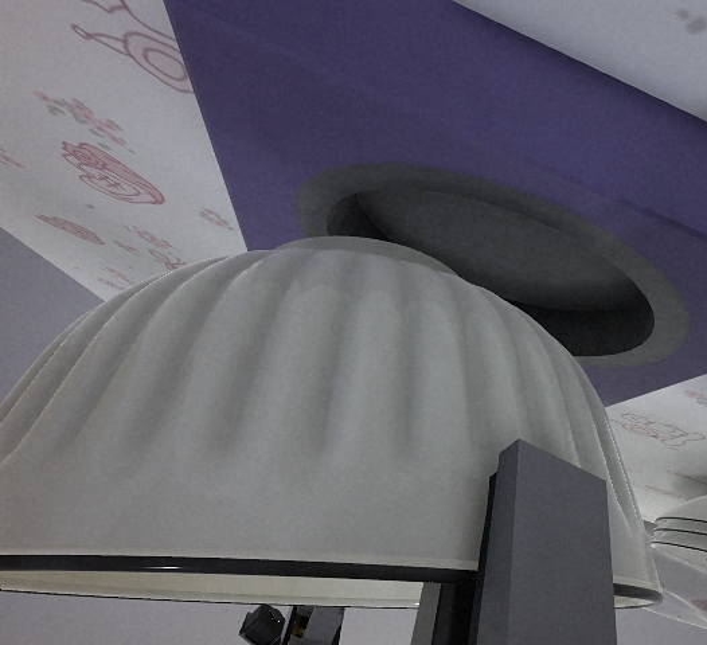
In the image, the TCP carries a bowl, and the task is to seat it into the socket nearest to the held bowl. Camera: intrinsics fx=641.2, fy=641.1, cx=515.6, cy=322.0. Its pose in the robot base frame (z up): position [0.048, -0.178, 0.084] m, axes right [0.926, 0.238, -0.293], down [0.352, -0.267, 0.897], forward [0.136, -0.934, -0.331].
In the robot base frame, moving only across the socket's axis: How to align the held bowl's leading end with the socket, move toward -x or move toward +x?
+x
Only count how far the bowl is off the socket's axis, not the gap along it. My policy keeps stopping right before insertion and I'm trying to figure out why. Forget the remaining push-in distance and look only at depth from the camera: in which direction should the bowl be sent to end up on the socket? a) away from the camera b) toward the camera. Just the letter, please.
a
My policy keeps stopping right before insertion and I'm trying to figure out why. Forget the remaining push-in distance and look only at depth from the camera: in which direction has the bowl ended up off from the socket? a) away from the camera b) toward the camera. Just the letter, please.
b
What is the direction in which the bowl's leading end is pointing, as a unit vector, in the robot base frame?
[-0.24, -0.16, -0.96]
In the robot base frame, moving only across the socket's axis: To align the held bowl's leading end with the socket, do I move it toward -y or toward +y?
-y
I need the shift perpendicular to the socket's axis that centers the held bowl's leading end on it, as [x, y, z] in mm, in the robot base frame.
[26.6, -15.0, 0.0]
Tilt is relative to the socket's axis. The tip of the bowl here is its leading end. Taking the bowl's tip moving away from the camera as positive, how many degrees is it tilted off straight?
9°
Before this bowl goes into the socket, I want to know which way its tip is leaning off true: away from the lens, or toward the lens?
Away from the lens
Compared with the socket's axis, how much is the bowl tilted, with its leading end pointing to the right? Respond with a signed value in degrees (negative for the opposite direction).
-14
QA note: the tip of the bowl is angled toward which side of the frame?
Left
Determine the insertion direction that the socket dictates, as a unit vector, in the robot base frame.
[0.00, 0.00, -1.00]
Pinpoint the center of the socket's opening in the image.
(487,288)
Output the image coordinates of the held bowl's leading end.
(365,293)
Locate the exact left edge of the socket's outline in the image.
(325,225)
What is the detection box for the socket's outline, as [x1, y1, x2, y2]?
[326, 188, 654, 356]
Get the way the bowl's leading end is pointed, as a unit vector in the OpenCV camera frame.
[0.02, -0.90, 0.43]
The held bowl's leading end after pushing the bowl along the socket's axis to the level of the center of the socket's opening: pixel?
(393,226)
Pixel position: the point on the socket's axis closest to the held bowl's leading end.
(466,349)
